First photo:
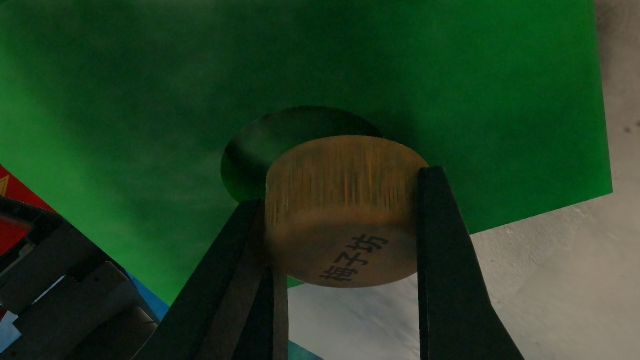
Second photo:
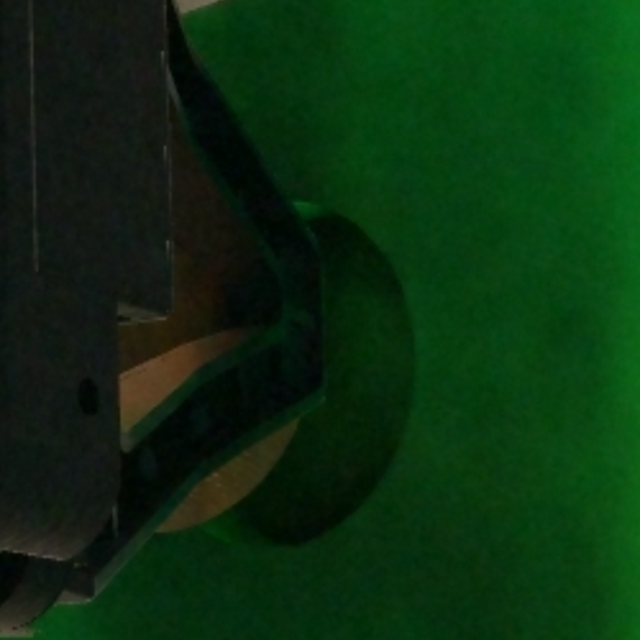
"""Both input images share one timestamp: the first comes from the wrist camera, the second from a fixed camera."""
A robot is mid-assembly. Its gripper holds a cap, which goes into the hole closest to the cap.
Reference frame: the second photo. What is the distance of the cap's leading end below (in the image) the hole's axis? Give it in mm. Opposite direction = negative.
1.5

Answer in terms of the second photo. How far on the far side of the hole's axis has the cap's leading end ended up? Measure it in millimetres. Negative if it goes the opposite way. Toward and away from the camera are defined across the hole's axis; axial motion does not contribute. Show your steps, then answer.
The second photo: leading end at (172, 374), hole at (272, 374)
The first photo: leading end at (348, 182), hole at (306, 169)
Let g be the gap along the axis, d the offset away from the second photo's camera, and s the offset downward in the second photo
s ≈ 1.5 mm
In the second photo it looks 9.1 mm out along the axis: 0.61 g + 0.79 d = 9.1
In the first photo it looks 7.5 mm across the axis (right is positive): 1.0 d + 0.02 s = 7.5
Solving: g = 5.2 mm, d = 7.5 mm
Answer: 7.5

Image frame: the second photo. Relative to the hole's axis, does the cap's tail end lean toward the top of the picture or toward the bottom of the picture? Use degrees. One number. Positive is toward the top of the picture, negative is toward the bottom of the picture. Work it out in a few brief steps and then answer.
Leading end at (172, 374)
10 mm back along its center line: (115, 346)
If it were straight, that would be at (103, 363)
The difference has a component of 19.2 px toward the top of the picture
At about 11.09 px/mm, that's 19.2 / 11.09 = 1.7 mm
Its tail end leans asin(1.7 / 10) = 10° that way, so its leading end points toward the bottom of the picture
Answer: 10

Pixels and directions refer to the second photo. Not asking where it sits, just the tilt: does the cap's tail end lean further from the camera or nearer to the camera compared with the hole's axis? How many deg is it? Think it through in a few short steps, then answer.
Leading end at (172, 374)
10 mm back along its center line: (115, 346)
If it were straight, that would be at (103, 363)
The difference has a component of 7.5 px nearer to the camera
At about 8.51 px/mm, that's 7.5 / 8.51 = 0.9 mm
Its tail end leans asin(0.9 / 10) = 5° that way, so its leading end points further from the camera
Answer: 5° nearer

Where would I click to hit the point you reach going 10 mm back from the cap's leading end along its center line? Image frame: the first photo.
(349, 230)

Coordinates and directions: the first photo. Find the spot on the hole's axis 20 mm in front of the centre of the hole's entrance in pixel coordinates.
(314, 256)

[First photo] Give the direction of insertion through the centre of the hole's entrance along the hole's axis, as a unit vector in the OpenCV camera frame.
[-0.08, -0.74, 0.66]

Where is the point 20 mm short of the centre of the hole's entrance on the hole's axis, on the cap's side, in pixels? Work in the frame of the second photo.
(135, 351)

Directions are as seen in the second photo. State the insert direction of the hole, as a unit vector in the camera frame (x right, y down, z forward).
[0.56, 0.08, 0.83]

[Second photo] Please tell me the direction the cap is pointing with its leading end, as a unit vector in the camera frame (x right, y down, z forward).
[0.45, 0.23, 0.86]

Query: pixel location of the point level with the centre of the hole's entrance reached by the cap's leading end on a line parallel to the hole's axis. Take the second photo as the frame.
(207, 380)

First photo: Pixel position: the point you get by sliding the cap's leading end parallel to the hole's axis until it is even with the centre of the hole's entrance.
(345, 161)

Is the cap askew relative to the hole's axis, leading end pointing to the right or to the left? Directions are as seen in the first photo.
right

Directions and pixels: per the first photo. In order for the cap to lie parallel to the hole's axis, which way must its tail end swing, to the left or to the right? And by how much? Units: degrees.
6° right

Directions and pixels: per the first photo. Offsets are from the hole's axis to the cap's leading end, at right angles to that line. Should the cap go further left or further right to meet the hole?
left

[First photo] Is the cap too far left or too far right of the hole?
right
